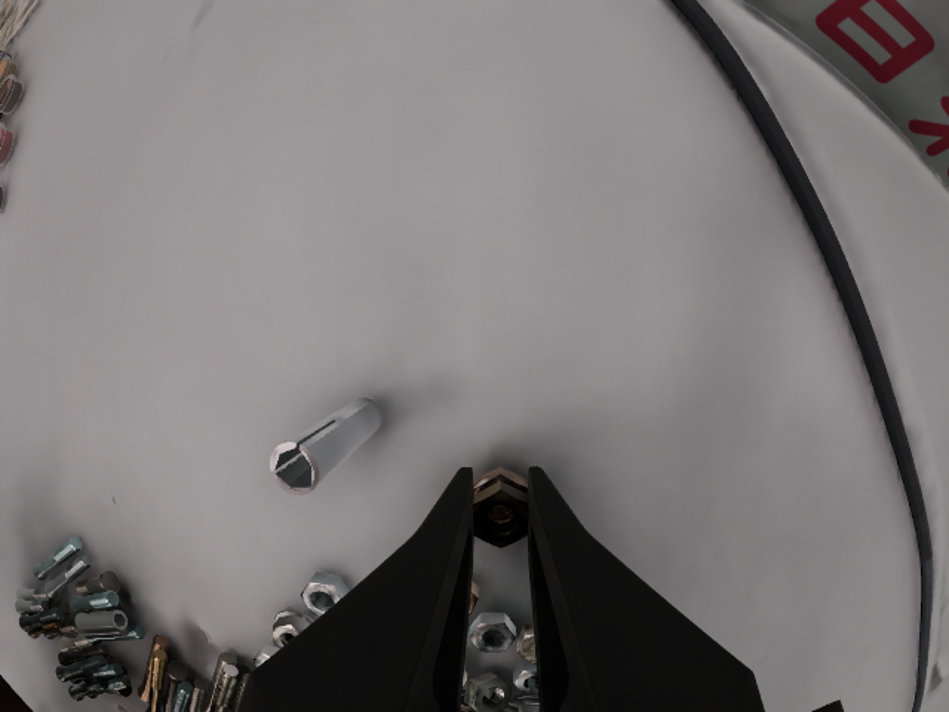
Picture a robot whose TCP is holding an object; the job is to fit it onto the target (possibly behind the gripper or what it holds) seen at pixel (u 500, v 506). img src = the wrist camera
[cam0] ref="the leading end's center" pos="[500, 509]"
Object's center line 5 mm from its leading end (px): [500, 517]
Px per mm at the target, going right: 3.7
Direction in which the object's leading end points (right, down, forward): [0.05, -0.08, 1.00]
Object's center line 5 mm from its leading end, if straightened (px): [500, 517]
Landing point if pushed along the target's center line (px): [500, 507]
